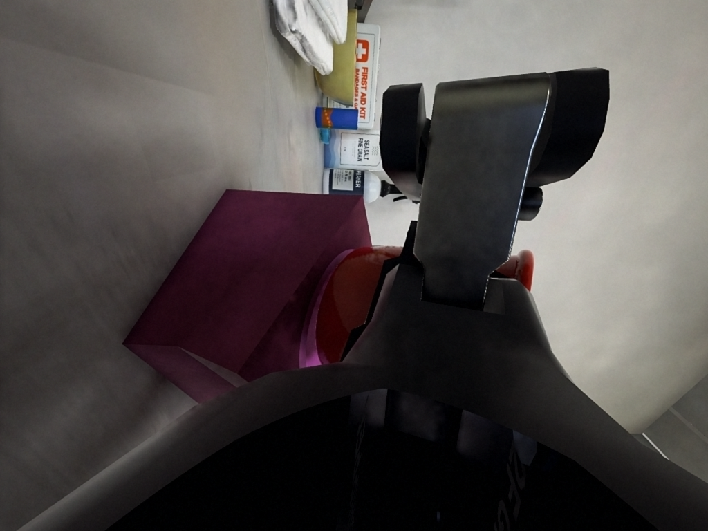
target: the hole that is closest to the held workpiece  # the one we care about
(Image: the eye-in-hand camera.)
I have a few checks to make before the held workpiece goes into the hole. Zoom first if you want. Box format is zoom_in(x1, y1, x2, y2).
zoom_in(160, 160, 490, 490)
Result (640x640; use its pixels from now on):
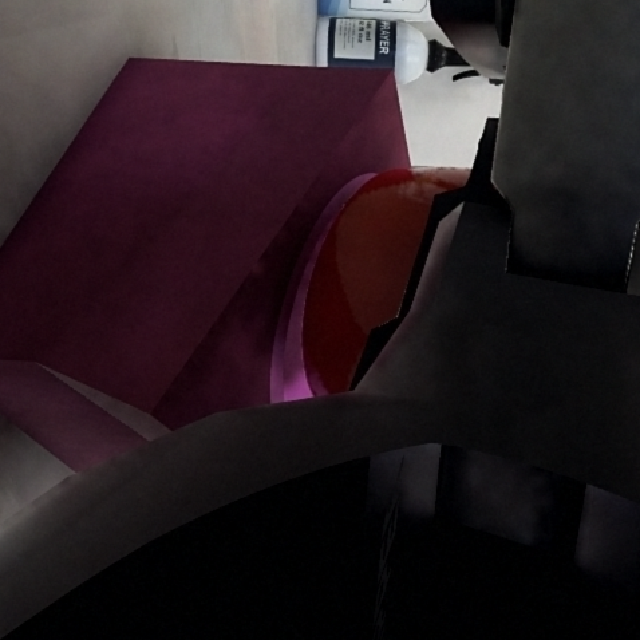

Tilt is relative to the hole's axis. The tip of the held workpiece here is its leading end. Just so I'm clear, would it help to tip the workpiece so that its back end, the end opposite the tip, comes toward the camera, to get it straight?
No

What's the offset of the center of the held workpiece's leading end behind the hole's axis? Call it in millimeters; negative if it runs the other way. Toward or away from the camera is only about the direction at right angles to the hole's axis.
-7.5

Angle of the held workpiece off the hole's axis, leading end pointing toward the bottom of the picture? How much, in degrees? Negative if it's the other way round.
-2.1

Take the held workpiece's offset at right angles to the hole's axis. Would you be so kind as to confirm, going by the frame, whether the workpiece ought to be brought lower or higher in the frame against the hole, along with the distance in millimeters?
Lower, 8.2 mm

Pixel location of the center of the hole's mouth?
(356, 310)

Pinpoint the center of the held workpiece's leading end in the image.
(379, 290)

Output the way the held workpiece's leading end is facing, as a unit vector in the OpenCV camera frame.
[-0.84, -0.14, 0.52]

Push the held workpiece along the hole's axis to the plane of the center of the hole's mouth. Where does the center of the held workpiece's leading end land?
(354, 284)

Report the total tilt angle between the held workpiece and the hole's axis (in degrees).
7.8
